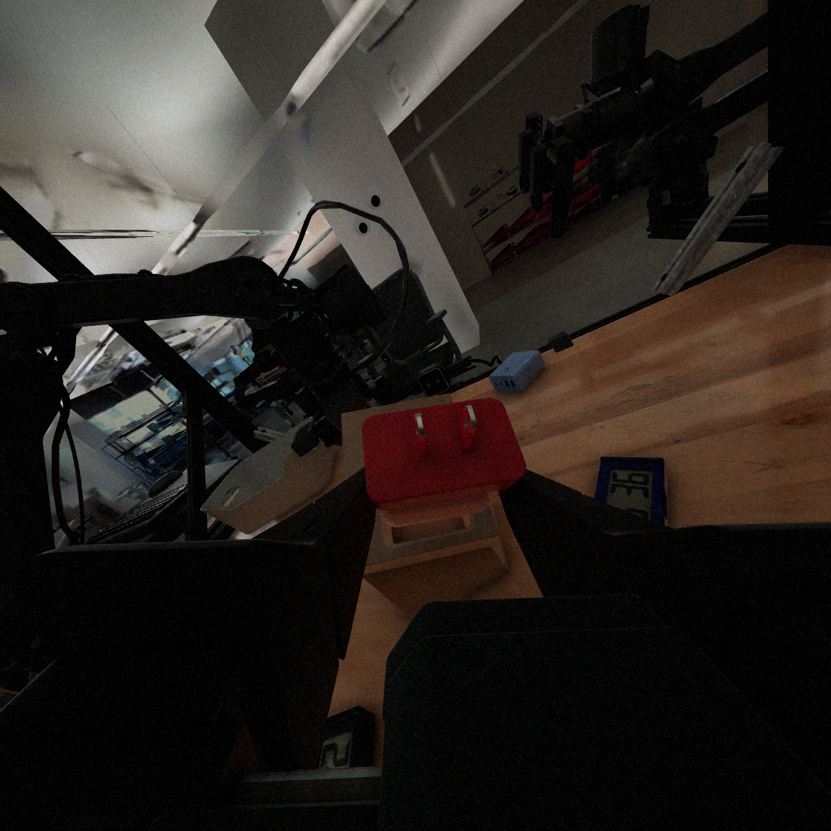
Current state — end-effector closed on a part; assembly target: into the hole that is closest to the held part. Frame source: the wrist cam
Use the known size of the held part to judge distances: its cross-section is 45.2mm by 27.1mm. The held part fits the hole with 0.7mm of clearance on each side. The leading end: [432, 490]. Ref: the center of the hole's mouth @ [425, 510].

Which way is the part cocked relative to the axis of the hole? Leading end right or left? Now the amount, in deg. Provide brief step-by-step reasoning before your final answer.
Leading end at [432, 490]
50 mm back along its center line: [439, 451]
If it were straight, that would be at [430, 435]
The difference has a component of 7.6 px right
At about 3.19 px/mm, that's 7.6 / 3.19 = 2.4 mm
Its back end leans asin(2.4 / 50) = 3° that way, so its leading end points left
So: 3 degrees left
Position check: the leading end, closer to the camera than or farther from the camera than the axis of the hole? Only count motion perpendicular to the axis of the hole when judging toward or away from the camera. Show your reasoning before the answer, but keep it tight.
Leading end at [432, 490], hole at [425, 510]
Gap along the axis ≈ 35.0 mm
Pushed straight in, it lands at [432, 511]
Its miss has a component of 1.9 px closer to the camera
Scale that way ≈ 1.77 px/mm
Offset = 1.9 / 1.77 = 1.1 mm
So: closer
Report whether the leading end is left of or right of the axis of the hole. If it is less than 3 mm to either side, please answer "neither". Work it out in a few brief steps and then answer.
Leading end at [432, 490], hole at [425, 510]
Gap along the axis ≈ 35.0 mm
Pushed straight in, it lands at [432, 511]
Its miss has a component of 7.3 px right
Scale that way ≈ 1.74 px/mm
Offset = 7.3 / 1.74 = 4.2 mm
So: right
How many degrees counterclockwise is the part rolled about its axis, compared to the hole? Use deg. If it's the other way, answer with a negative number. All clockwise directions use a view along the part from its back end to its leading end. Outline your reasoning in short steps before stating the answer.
Across its leading end, its midline runs from [384, 498] to [478, 481]
Matched to the hole, that would run from [384, 499] to [478, 480]
So it's rolled about 1° clockwise
So: -1
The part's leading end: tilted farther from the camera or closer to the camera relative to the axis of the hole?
farther
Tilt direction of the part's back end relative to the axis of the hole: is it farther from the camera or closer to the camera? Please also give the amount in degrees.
7 degrees closer
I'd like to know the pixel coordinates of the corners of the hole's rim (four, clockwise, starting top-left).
[382, 494], [457, 478], [472, 526], [388, 545]
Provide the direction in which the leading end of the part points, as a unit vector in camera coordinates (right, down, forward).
[0.01, 0.48, 0.88]
